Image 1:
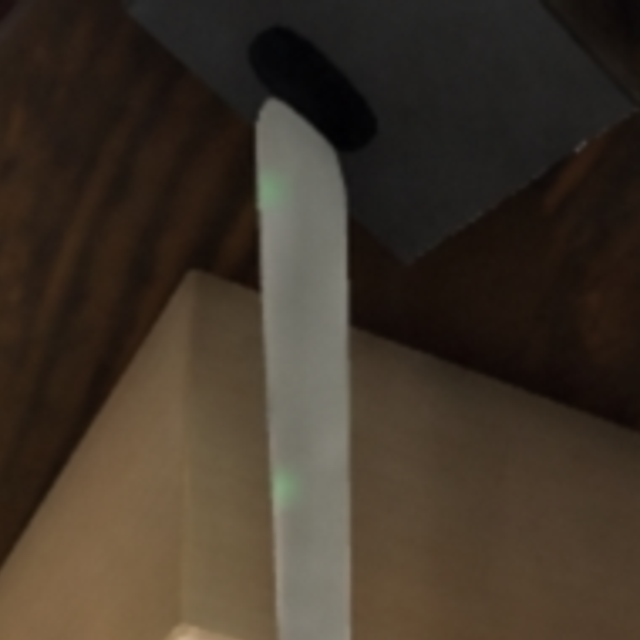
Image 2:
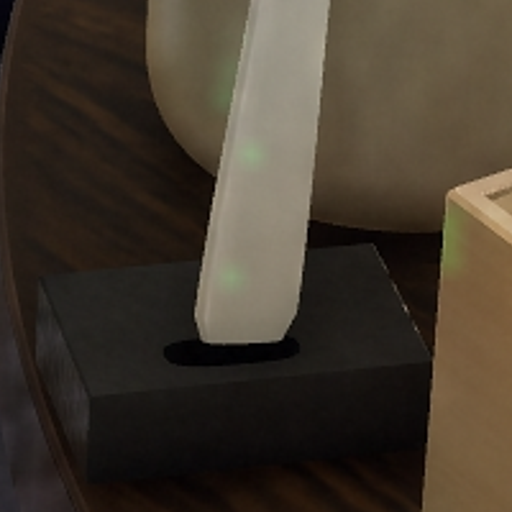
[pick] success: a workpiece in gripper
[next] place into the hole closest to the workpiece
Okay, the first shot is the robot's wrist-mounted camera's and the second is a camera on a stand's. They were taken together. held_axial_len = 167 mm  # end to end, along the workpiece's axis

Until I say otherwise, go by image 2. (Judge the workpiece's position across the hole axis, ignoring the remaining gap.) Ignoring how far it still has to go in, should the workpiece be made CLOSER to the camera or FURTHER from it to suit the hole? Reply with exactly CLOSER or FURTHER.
FURTHER
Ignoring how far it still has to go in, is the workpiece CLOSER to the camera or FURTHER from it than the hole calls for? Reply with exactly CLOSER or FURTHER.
CLOSER
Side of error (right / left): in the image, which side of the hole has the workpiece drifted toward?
Right
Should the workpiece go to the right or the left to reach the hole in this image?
The left
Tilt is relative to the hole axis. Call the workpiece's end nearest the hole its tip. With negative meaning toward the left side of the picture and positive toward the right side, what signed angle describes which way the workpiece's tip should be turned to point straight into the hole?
+4.0°
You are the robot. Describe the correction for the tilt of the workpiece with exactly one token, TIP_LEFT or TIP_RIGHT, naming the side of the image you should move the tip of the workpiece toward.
TIP_RIGHT
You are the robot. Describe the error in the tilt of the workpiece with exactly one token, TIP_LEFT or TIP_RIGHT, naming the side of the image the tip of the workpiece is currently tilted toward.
TIP_LEFT
